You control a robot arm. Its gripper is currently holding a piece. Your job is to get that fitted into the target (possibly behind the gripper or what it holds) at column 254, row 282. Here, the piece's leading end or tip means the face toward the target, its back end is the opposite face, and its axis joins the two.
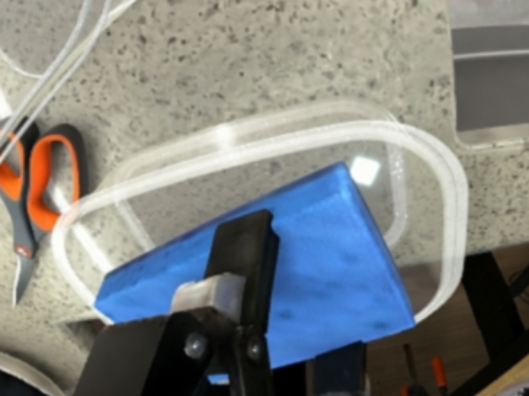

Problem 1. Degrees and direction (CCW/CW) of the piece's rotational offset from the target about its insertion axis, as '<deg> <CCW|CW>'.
14 CCW
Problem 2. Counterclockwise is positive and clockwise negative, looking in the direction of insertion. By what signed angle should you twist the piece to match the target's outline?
-14°
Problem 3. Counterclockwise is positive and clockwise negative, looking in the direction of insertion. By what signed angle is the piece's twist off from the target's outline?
+14°
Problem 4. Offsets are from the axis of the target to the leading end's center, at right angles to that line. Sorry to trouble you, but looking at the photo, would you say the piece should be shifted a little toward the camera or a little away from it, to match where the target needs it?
away
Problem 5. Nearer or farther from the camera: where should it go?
farther
